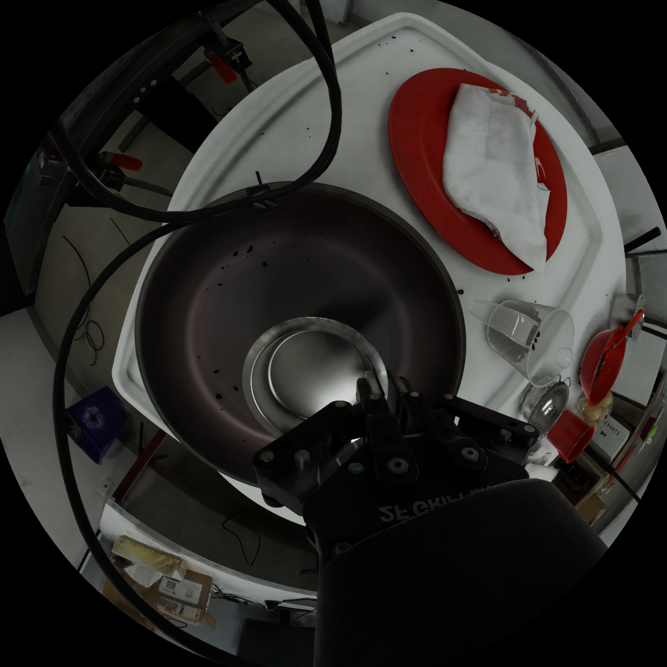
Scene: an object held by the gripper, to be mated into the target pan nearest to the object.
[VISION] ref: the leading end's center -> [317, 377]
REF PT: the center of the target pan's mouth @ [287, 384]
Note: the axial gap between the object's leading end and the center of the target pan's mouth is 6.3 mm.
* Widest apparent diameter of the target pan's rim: 325 px
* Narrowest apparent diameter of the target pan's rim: 300 px
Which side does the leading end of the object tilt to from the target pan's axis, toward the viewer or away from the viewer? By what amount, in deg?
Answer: Away, 3.6°
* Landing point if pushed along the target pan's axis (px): [317, 373]
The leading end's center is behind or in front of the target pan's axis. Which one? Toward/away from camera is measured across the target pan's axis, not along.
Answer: In front
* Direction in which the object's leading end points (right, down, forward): [0.05, -0.23, 0.97]
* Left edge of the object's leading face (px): [265, 366]
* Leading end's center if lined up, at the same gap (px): [286, 388]
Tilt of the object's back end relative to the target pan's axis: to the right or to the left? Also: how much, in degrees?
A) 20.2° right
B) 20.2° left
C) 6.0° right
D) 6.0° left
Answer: D
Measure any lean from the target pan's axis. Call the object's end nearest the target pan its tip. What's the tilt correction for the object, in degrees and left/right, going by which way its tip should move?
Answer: 6.0° left
